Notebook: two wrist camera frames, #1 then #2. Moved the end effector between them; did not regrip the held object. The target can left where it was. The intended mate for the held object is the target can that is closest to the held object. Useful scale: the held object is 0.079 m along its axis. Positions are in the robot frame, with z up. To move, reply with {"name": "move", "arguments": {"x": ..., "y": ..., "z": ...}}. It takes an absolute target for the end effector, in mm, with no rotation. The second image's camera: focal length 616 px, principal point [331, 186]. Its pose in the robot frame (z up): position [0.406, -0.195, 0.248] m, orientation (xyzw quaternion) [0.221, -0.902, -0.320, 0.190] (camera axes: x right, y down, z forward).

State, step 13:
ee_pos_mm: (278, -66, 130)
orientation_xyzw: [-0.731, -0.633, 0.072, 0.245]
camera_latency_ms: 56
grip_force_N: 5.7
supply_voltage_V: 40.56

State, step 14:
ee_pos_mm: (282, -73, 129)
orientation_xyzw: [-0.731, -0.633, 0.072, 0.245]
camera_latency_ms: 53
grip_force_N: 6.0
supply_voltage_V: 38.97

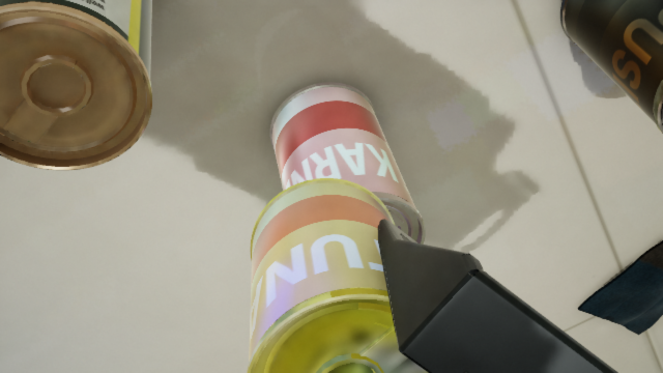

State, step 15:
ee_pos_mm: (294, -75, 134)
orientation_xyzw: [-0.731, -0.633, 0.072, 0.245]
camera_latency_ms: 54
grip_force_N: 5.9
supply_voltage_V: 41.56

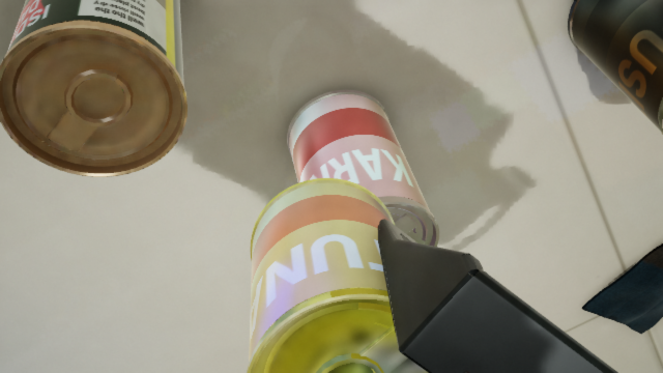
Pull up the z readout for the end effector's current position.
134 mm
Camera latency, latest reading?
54 ms
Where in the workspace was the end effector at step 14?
(282, -73, 129)
